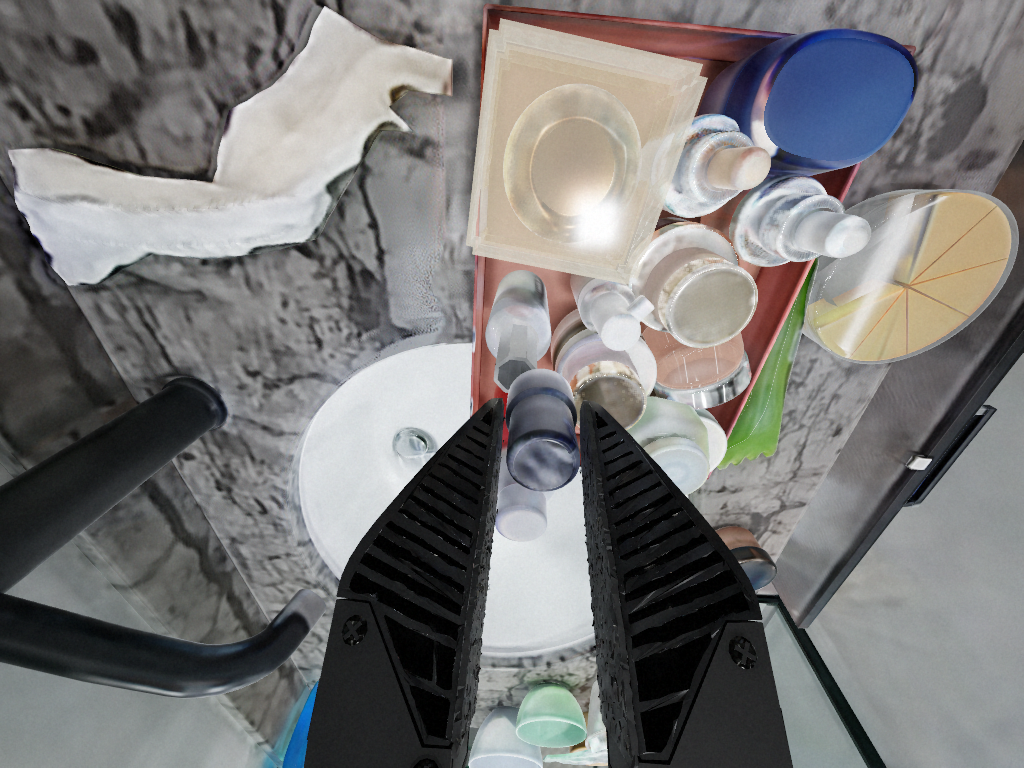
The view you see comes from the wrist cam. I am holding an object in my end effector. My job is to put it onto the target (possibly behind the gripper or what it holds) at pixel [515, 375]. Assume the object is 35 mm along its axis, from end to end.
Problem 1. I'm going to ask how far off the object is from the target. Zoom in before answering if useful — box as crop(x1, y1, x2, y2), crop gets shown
crop(470, 340, 670, 540)
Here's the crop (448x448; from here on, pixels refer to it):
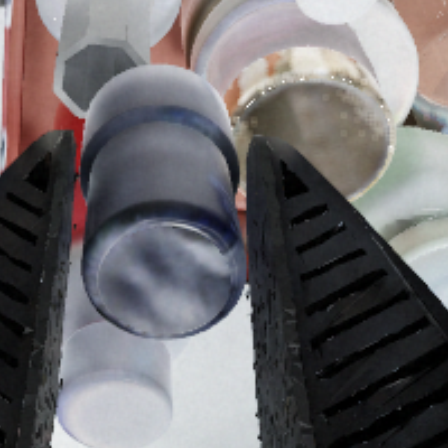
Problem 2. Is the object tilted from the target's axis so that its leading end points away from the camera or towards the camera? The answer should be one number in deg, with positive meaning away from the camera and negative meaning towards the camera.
5
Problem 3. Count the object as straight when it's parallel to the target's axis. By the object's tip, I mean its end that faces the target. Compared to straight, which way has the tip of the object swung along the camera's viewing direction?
Away from the camera
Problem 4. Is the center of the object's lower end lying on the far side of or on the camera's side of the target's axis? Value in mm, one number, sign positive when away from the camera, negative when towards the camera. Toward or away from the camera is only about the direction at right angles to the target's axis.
0
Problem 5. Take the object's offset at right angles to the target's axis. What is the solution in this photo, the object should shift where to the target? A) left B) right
A
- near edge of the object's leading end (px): (159, 64)
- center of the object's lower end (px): (156, 131)
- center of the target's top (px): (101, 79)
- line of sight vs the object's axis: 27°
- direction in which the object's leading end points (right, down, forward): [0.05, -0.42, 0.91]
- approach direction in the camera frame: [0.05, -0.50, 0.86]
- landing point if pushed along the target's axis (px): (155, 80)
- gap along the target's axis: 15 mm
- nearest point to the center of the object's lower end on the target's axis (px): (97, 130)
